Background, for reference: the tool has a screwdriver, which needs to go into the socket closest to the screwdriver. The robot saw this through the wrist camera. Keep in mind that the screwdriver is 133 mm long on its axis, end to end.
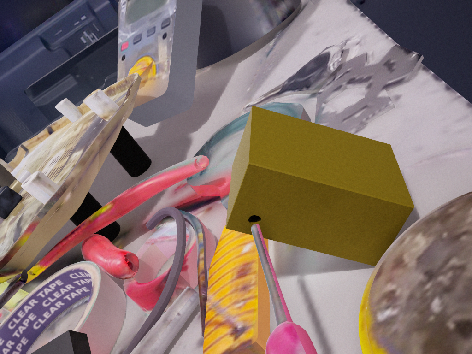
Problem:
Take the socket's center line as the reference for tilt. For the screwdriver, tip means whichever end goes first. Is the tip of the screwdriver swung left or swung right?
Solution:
It's swung left.
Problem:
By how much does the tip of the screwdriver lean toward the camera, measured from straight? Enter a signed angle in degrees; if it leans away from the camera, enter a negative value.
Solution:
-4°
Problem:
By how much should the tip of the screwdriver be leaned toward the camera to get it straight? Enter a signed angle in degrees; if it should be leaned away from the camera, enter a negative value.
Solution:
4°
